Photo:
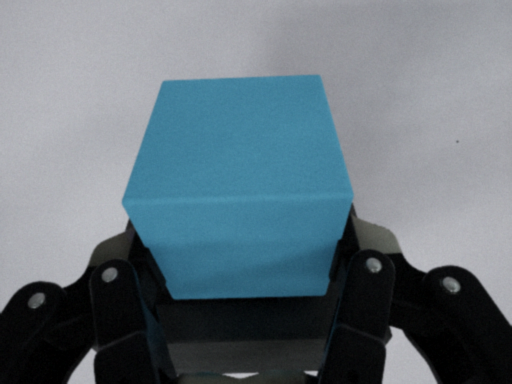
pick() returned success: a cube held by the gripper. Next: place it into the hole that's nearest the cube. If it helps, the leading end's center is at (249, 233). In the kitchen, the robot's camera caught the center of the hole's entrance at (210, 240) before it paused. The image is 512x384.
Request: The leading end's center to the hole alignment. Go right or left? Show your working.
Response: Leading end at (249, 233), hole at (210, 240)
Gap along the axis ≈ 11.2 mm
Pushed straight in, it lands at (250, 247)
Its miss has a component of 37.9 px right
Scale that way ≈ 2.09 px/mm
Offset = 37.9 / 2.09 = 18.1 mm
=> left

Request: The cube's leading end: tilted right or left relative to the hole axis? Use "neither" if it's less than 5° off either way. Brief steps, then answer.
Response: Leading end at (249, 233)
50 mm back along its center line: (241, 149)
If it were straight, that would be at (242, 147)
The difference has a component of 1.9 px left
At about 2.95 px/mm, that's 1.9 / 2.95 = 0.6 mm
Its rear end leans asin(0.6 / 50) = 1° that way, so its leading end points right
=> neither

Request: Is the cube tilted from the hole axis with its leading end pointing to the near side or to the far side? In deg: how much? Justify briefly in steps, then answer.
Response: Leading end at (249, 233)
50 mm back along its center line: (241, 149)
If it were straight, that would be at (242, 147)
The difference has a component of 2.2 px to the near side
At about 1.91 px/mm, that's 2.2 / 1.91 = 1.2 mm
Its rear end leans asin(1.2 / 50) = 1° that way, so its leading end points to the far side
=> far side, 1°

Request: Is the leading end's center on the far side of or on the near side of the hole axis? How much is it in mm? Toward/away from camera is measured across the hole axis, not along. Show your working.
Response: Leading end at (249, 233), hole at (210, 240)
Gap along the axis ≈ 11.2 mm
Pushed straight in, it lands at (250, 247)
Its miss has a component of 14.1 px to the near side
Scale that way ≈ 1.73 px/mm
Offset = 14.1 / 1.73 = 8.2 mm
=> near side, 8.2 mm

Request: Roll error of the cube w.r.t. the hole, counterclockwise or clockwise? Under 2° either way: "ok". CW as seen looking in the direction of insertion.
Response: ok

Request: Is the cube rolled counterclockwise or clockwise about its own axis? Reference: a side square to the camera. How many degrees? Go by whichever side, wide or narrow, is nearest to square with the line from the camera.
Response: clockwise, 4°

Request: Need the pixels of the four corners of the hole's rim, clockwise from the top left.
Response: (157, 193), (272, 189), (280, 301), (129, 306)

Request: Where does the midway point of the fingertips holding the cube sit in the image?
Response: (244, 177)

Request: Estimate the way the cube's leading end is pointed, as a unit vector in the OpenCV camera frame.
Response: [0.04, 0.66, 0.75]

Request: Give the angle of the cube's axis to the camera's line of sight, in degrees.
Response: 34°
